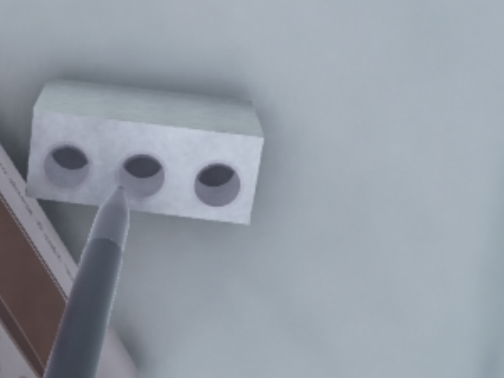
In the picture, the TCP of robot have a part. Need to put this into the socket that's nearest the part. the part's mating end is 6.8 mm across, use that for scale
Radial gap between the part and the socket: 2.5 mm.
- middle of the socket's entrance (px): [141, 176]
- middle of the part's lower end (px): [121, 186]
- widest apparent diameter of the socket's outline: 46 px
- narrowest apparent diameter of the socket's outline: 44 px
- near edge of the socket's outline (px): [143, 154]
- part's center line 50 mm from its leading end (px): [98, 271]
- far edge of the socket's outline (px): [139, 197]
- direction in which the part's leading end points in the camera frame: [0.13, -0.35, 0.93]
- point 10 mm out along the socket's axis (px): [140, 188]
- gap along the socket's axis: 0.1 cm
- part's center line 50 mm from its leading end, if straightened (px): [111, 262]
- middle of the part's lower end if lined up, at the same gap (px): [141, 177]
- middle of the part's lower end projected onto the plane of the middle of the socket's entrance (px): [121, 184]
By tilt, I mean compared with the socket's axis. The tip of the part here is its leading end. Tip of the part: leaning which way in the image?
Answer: Right
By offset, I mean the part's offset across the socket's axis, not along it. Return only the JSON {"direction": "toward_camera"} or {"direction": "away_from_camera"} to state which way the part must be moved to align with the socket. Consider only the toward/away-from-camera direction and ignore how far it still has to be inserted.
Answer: {"direction": "toward_camera"}
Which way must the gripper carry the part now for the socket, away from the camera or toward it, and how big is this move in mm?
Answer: Toward the camera, 3 mm.
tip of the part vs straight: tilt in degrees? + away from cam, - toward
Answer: -2.6°
